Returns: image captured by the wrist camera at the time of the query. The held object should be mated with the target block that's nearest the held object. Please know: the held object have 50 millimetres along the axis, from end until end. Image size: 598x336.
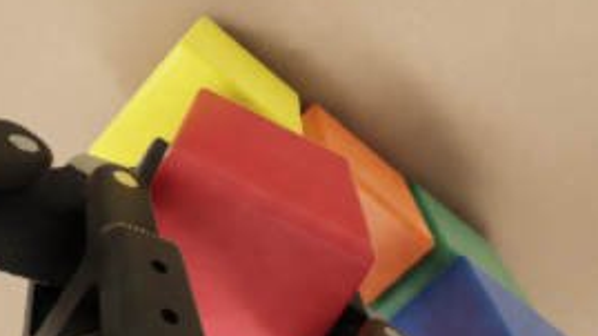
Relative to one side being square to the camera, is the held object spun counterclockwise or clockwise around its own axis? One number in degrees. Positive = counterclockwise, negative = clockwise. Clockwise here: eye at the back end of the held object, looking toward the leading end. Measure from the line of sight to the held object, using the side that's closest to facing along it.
-19
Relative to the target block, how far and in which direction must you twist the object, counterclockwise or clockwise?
Twist it 14° clockwise.
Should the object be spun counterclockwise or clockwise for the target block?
Clockwise
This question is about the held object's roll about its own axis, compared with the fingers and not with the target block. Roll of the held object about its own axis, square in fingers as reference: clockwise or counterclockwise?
Counterclockwise
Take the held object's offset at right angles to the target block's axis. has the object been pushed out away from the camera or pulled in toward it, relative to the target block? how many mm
pushed out away from the camera, 5.9 mm
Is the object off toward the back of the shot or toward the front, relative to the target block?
Toward the back
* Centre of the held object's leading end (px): (239, 188)
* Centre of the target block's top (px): (193, 149)
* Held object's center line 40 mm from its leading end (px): (226, 270)
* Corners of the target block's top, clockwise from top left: (181, 39), (305, 143), (204, 246), (85, 154)
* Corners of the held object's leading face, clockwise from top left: (201, 83), (350, 158), (273, 282), (133, 216)
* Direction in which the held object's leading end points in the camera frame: [0.05, -0.27, 0.96]
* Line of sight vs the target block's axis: 25 deg
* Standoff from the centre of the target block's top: 6.2 mm
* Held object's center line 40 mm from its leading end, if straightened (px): (226, 268)
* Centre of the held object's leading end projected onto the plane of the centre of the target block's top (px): (240, 179)
